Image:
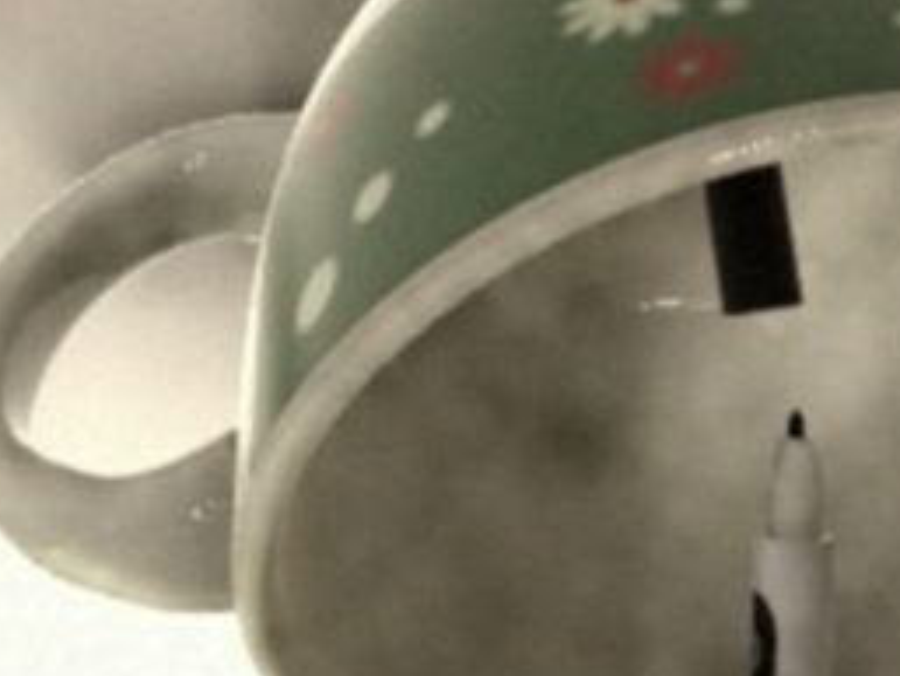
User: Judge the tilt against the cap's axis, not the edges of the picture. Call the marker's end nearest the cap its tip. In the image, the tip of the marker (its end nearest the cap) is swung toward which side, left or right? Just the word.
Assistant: right
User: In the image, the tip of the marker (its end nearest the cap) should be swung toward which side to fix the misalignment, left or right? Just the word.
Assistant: left
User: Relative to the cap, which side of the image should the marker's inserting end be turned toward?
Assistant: Left
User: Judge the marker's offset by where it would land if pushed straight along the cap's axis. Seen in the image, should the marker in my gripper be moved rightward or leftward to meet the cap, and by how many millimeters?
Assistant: Leftward, 2.2 mm
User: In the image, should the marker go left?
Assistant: Yes
